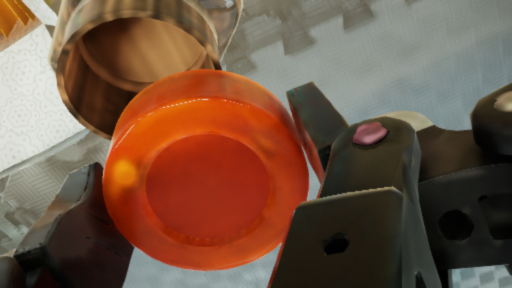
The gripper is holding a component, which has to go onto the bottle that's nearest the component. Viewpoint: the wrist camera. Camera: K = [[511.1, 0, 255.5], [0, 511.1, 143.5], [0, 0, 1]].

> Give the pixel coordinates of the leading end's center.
(207, 158)
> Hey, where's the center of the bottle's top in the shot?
(141, 85)
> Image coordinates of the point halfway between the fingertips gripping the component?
(208, 159)
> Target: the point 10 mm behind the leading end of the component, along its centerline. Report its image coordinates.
(207, 179)
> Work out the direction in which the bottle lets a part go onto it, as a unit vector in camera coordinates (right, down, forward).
[-0.14, -0.65, 0.75]
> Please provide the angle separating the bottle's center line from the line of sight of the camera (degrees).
34
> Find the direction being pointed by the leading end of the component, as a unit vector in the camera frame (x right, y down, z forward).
[-0.09, -0.45, 0.89]
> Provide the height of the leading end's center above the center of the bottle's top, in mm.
10
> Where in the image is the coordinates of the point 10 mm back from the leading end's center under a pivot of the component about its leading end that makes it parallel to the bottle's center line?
(210, 188)
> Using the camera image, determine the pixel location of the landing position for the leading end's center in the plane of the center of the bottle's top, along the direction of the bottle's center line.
(205, 131)
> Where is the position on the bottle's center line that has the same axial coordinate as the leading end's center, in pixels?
(140, 112)
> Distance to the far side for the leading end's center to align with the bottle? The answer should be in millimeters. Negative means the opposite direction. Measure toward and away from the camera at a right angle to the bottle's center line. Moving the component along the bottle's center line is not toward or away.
-14
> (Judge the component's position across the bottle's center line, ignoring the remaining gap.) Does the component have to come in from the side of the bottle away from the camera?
Yes
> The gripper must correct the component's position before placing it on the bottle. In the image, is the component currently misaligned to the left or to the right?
To the right
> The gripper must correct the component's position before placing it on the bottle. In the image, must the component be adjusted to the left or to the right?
To the left
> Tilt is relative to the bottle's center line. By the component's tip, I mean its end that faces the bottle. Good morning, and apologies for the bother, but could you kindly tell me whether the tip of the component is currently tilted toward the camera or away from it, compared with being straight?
Away
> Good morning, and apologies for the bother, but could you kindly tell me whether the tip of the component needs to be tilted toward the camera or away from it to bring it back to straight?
Toward
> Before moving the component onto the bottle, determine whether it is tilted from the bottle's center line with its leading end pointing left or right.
Right
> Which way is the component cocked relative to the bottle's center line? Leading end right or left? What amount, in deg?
4 degrees right
